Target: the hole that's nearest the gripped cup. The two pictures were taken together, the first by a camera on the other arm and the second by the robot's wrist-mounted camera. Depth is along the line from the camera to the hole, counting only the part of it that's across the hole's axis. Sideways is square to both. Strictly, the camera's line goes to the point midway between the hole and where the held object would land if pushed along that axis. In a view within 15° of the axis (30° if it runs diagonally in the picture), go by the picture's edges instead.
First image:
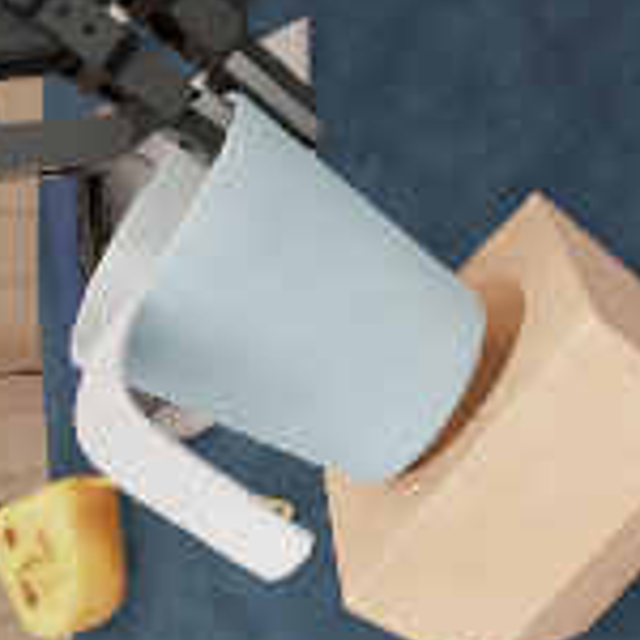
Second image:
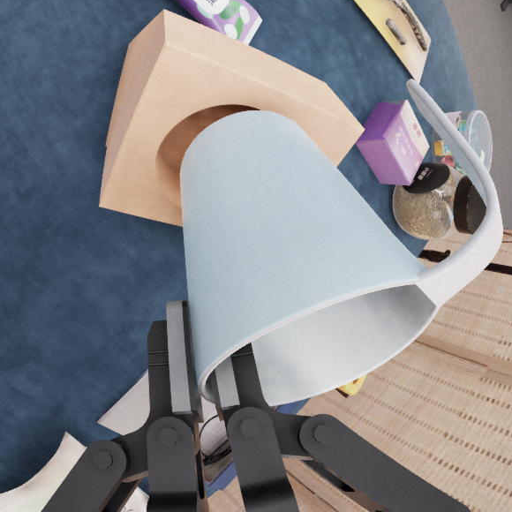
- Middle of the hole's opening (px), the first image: [446, 372]
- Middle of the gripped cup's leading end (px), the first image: [416, 387]
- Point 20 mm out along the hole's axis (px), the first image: [399, 340]
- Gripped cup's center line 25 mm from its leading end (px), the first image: [355, 349]
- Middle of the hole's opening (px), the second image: [225, 166]
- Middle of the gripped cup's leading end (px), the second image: [246, 167]
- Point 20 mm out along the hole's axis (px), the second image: [232, 192]
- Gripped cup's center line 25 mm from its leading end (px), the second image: [260, 201]
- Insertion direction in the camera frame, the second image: [-0.20, -0.63, 0.75]
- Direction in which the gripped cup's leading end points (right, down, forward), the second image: [-0.23, -0.60, 0.76]
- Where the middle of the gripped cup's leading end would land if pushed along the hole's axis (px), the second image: [243, 157]
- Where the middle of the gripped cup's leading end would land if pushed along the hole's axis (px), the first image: [436, 400]

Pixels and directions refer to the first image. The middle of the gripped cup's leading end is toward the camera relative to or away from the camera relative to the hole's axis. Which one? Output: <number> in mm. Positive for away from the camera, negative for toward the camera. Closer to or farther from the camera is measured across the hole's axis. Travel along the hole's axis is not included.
-6

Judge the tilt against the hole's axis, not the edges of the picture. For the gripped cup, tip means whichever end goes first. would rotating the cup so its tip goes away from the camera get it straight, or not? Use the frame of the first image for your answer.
no

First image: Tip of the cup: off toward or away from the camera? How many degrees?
Away, 2°

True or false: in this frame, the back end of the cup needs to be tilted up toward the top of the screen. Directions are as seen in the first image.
True

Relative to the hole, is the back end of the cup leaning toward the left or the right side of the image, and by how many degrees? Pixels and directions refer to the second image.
Toward the right side, 3 degrees

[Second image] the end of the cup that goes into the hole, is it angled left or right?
left
